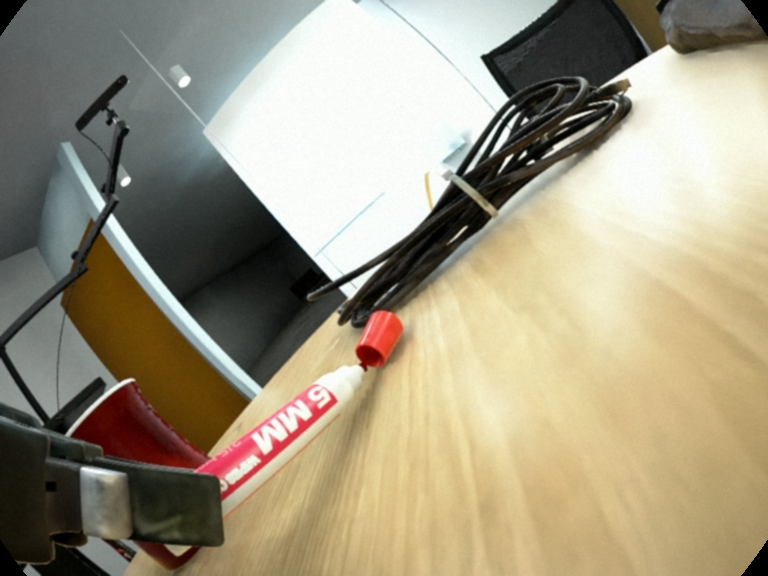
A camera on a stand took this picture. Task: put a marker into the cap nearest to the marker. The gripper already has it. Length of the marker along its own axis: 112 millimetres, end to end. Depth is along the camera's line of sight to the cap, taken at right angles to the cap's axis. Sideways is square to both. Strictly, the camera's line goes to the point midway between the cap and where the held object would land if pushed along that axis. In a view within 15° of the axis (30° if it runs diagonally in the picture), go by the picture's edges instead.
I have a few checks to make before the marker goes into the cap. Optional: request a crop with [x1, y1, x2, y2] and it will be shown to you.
[300, 320, 420, 440]
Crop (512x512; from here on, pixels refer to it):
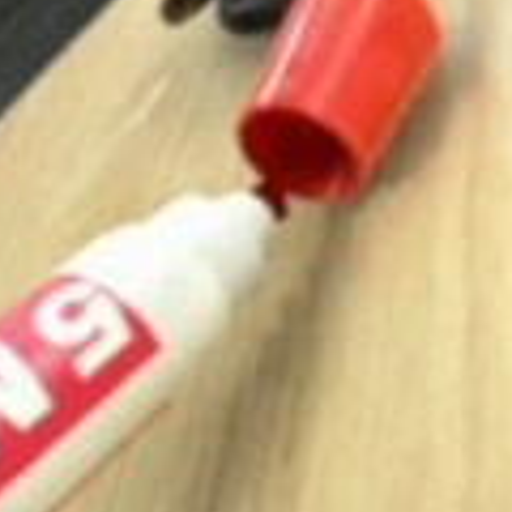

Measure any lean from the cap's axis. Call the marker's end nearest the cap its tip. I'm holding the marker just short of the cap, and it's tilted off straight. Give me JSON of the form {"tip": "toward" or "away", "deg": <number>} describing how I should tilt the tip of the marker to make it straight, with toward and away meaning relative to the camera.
{"tip": "toward", "deg": 6.2}

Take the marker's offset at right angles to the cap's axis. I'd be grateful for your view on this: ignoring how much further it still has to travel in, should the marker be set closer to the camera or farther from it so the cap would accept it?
closer

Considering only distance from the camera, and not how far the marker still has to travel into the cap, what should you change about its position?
Move it closer to the camera

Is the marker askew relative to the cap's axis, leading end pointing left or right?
Right

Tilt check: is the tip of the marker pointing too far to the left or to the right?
right
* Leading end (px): (279, 186)
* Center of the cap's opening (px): (297, 155)
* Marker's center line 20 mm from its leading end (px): (167, 284)
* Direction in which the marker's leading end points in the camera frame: [0.52, -0.32, 0.79]
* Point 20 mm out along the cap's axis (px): (220, 291)
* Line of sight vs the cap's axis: 51.6°
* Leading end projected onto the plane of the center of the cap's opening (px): (285, 175)
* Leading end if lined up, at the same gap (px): (291, 166)
